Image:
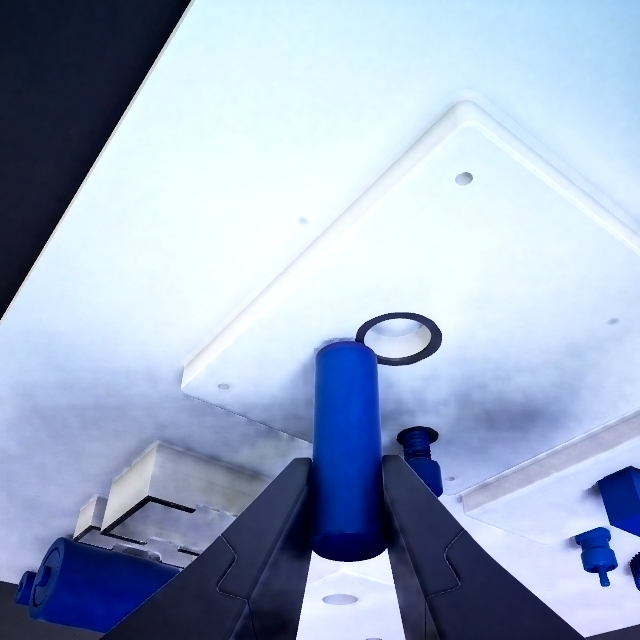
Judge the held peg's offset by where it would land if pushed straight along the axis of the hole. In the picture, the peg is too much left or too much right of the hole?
Too much left
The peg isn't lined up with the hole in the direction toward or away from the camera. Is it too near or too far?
Too far
